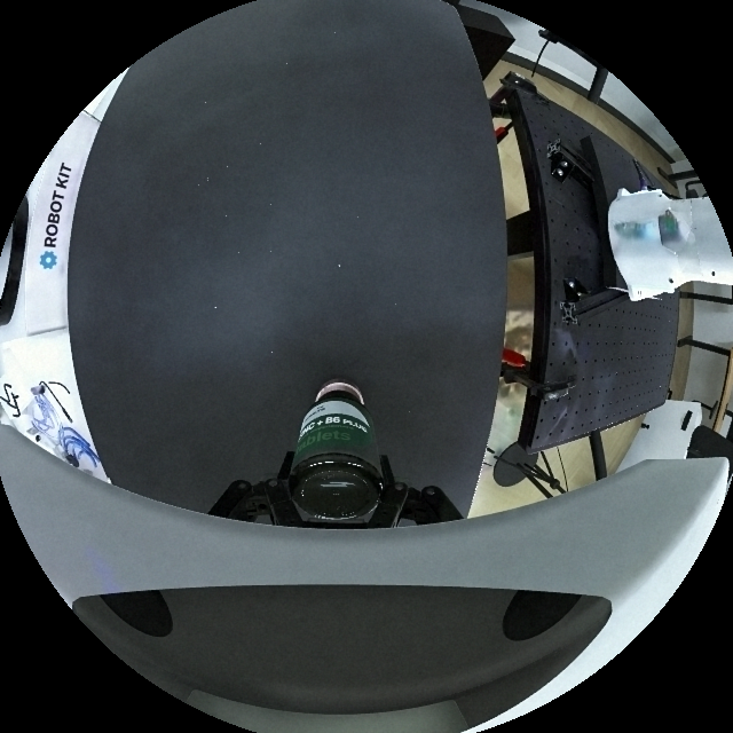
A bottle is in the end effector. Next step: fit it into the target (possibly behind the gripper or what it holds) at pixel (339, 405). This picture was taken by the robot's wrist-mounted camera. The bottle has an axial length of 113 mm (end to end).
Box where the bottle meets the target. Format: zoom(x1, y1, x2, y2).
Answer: zoom(240, 330, 440, 530)
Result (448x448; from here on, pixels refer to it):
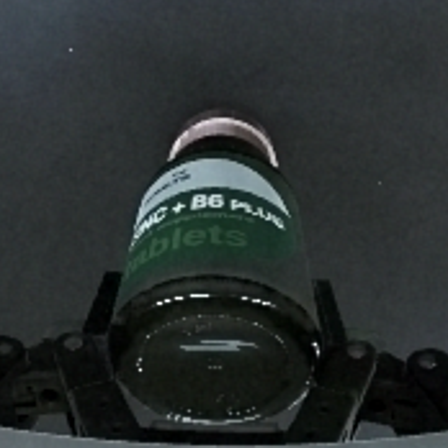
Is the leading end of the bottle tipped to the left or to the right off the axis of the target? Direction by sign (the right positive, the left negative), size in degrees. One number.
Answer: 1
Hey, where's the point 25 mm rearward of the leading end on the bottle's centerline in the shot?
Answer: (219, 211)
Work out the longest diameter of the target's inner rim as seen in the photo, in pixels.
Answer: 100
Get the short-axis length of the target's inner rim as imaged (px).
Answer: 90
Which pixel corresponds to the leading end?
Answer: (221, 182)
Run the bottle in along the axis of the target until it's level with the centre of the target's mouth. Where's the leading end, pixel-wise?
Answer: (221, 161)
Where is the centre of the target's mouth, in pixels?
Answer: (222, 169)
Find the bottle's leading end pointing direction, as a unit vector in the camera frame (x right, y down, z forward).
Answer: [-0.07, -0.34, 0.94]
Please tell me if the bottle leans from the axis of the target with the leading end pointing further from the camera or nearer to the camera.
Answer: nearer
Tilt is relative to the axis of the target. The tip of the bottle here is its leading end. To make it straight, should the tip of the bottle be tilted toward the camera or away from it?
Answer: The tip should be tilted 6° away from the camera.
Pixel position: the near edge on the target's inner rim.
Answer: (223, 122)
